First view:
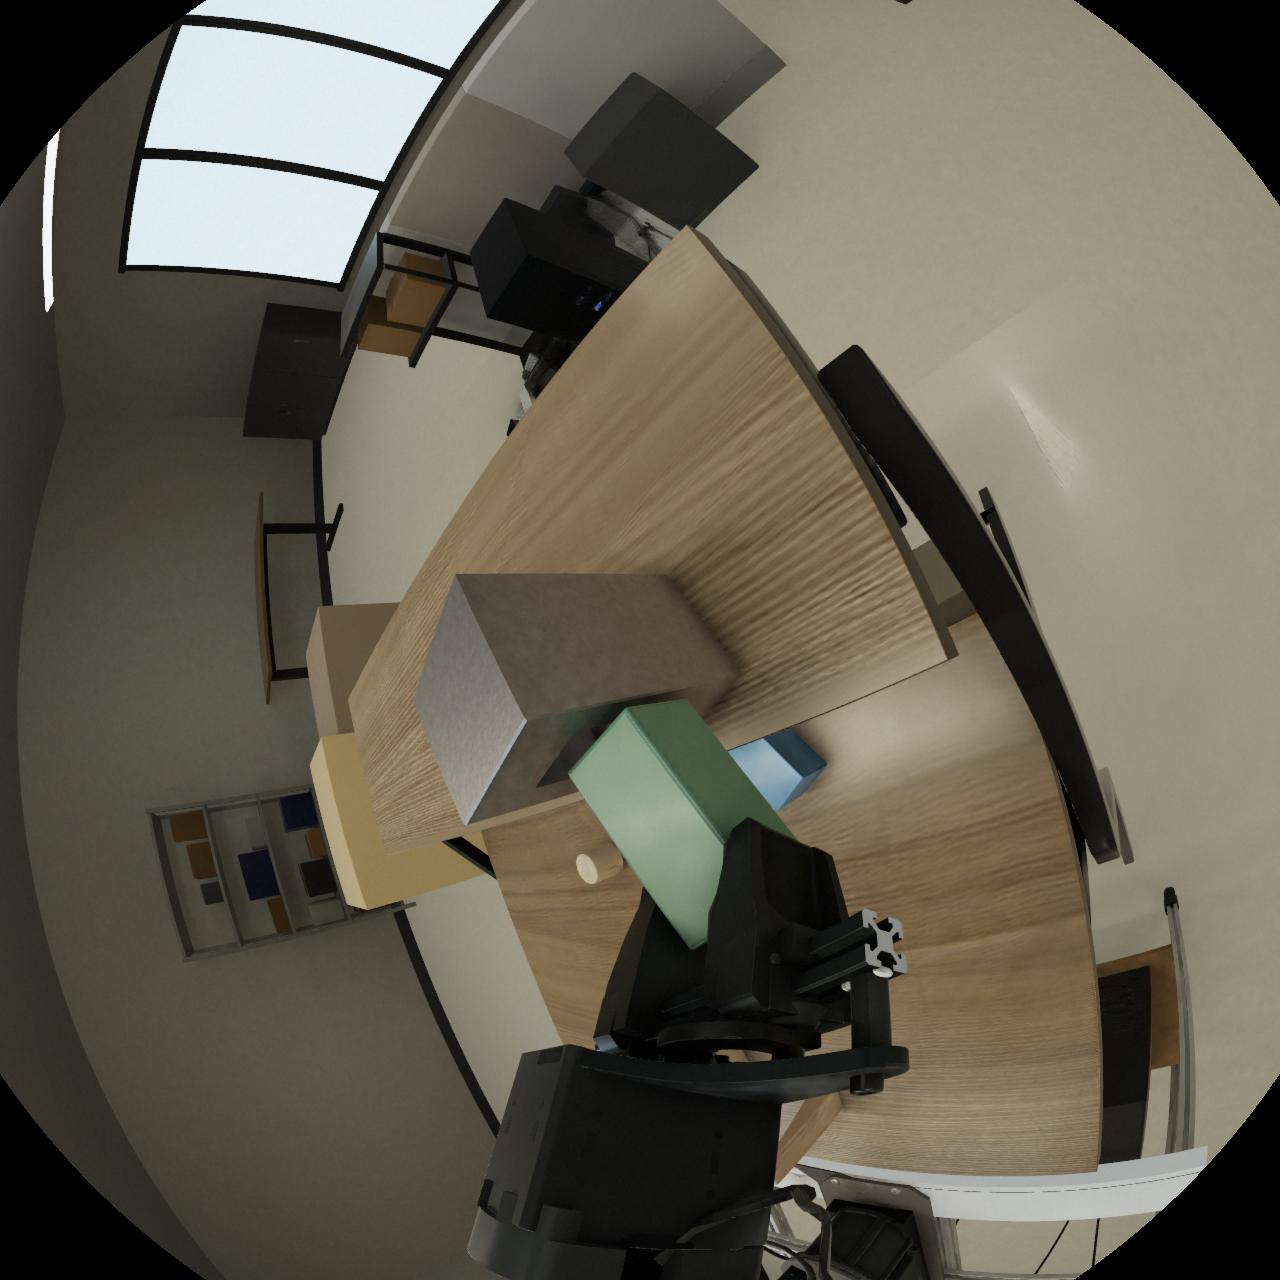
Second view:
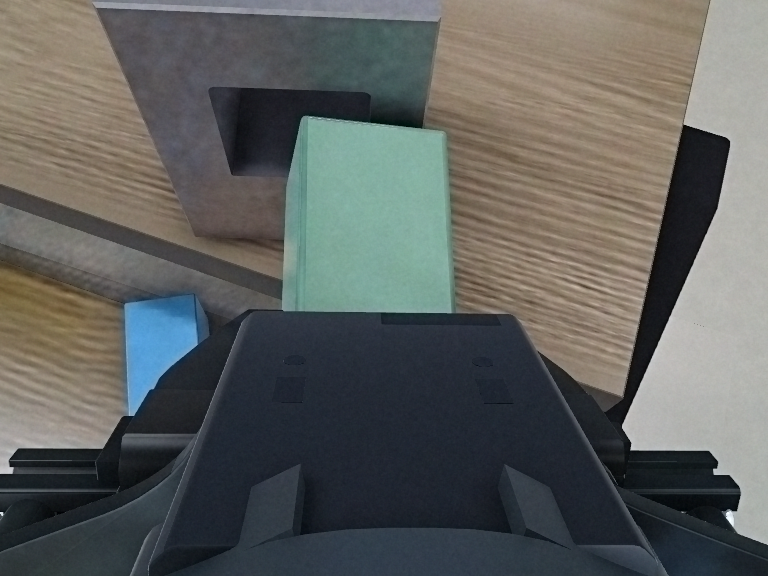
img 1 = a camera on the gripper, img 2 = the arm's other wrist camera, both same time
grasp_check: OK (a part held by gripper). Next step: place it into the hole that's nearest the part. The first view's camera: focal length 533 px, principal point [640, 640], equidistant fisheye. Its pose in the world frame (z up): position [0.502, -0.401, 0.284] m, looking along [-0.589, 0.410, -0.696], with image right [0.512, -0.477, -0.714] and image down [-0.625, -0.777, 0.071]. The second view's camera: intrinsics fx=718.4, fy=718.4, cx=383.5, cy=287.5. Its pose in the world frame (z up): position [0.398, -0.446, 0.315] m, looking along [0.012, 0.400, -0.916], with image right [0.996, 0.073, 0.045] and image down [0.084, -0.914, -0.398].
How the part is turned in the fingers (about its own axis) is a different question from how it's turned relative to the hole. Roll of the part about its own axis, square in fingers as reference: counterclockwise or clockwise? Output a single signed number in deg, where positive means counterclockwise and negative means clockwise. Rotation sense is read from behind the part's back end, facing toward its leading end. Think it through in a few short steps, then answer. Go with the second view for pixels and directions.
Across its leading end, its midline runs from [293, 151] to [427, 164]
Square in the fingers, that would run from [292, 157] to [430, 158]
So it's rolled about 10° clockwise
Final answer: -10

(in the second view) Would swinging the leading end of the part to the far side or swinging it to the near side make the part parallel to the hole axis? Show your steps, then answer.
Leading end at [361, 158]
30 mm back along its center line: [362, 286]
If it were straight, that would be at [357, 283]
The difference has a component of 3.2 px to the far side
At about 1.99 px/mm, that's 3.2 / 1.99 = 1.6 mm
Its back end leans asin(1.6 / 30) = 3° that way, so its leading end points to the near side
Final answer: Far side

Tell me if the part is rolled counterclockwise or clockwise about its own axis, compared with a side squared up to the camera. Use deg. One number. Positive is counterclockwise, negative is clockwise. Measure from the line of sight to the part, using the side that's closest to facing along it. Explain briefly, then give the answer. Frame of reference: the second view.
Across its leading end, its midline runs from [293, 151] to [427, 164]
Square to the camera, that would run from [293, 158] to [430, 158]
So it's rolled about 12° clockwise
Final answer: -12

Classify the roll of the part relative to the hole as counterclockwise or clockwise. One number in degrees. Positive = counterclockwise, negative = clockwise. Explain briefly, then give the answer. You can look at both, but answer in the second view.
Across its leading end, its midline runs from [293, 151] to [427, 164]
Matched to the hole, that would run from [292, 157] to [430, 158]
So it's rolled about 11° clockwise
Final answer: -11

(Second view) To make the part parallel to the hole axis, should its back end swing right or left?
Left

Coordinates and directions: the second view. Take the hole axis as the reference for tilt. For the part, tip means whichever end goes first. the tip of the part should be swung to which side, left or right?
right

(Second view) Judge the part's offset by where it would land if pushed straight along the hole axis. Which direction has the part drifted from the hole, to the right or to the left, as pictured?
It has drifted to the right.

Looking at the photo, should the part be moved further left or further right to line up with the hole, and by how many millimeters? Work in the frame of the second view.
Further left, 14.8 mm

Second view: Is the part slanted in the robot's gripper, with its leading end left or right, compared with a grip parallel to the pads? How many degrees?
Left, 1°
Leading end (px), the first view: [626, 734]
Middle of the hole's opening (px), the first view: [595, 751]
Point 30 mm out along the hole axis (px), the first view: [645, 833]
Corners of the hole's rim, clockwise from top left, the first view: [575, 731], [659, 711], [612, 766], [534, 788]
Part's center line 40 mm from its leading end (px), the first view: [708, 846]
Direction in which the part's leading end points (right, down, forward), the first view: [-0.56, -0.71, 0.42]
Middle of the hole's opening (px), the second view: [295, 137]
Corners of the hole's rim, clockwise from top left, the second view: [206, 86], [371, 92], [368, 180], [231, 175]
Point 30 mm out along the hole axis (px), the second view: [285, 261]
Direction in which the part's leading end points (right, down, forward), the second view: [-0.02, -0.94, 0.35]
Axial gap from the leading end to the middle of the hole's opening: 4.0 mm
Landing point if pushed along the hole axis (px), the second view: [362, 143]
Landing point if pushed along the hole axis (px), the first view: [620, 723]

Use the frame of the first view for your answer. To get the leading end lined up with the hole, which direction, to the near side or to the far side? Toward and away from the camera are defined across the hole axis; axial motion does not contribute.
Far side

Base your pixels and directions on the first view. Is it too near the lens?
Yes

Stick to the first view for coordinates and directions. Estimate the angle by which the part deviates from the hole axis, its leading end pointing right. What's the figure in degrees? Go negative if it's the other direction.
-4

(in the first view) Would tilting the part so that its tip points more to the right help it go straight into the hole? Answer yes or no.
yes
